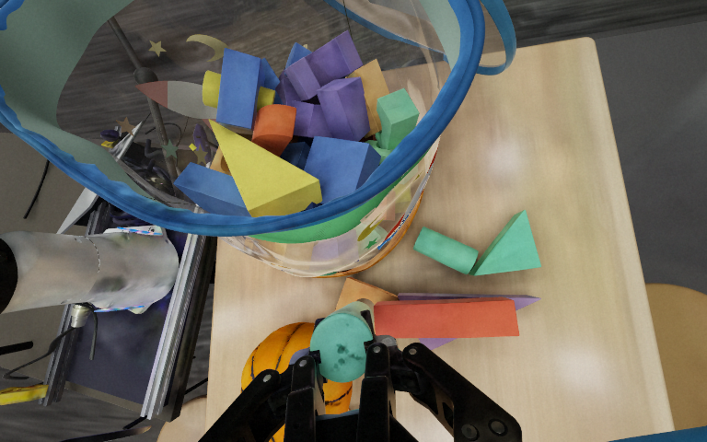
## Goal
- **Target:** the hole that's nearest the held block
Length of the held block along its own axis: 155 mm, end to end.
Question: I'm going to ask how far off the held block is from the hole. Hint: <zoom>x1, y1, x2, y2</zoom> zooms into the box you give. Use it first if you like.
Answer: <zoom>300, 290, 400, 390</zoom>
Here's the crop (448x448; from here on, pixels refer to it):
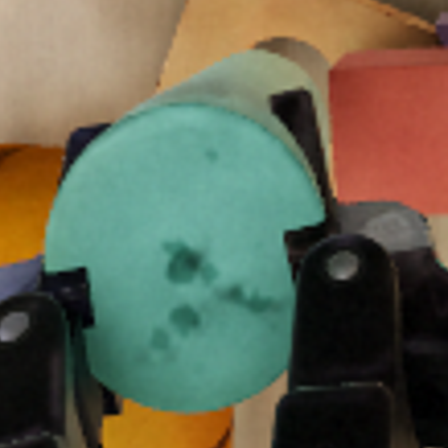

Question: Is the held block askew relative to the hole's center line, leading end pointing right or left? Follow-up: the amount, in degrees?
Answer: Left, 7°

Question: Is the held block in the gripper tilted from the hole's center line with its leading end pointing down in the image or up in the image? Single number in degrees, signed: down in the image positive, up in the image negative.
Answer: 5

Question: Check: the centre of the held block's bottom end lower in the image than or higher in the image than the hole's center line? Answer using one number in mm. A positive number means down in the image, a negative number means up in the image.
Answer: -4

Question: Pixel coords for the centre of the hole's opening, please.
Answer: (282, 103)

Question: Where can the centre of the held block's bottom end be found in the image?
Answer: (256, 126)

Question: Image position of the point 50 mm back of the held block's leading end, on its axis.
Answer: (241, 149)

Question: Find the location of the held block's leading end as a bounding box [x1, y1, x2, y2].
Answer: [183, 50, 328, 203]

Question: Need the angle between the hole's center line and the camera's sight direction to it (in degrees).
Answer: 13°

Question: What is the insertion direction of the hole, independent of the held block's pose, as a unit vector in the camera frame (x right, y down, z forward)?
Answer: [0.20, 0.17, 0.96]

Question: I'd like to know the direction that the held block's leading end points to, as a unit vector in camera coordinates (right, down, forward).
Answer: [0.08, 0.25, 0.96]

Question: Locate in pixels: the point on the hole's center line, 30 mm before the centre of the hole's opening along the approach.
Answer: (264, 120)

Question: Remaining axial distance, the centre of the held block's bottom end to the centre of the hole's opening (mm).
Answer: Can't tell exactly from nearly end-on: about 34 to 73 mm. A look from the side would settle it.

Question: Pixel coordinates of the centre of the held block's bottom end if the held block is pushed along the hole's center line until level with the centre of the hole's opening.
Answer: (294, 88)
